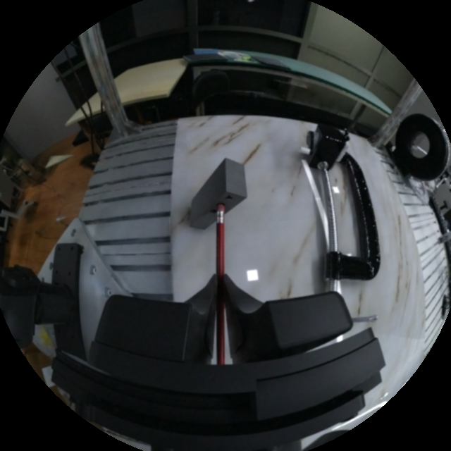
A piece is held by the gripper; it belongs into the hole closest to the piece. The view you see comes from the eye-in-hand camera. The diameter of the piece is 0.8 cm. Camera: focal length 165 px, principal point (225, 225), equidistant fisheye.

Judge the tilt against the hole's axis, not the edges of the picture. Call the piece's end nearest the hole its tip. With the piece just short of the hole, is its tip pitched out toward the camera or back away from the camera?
Out toward the camera

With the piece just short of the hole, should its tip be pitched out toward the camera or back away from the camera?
Back away from the camera
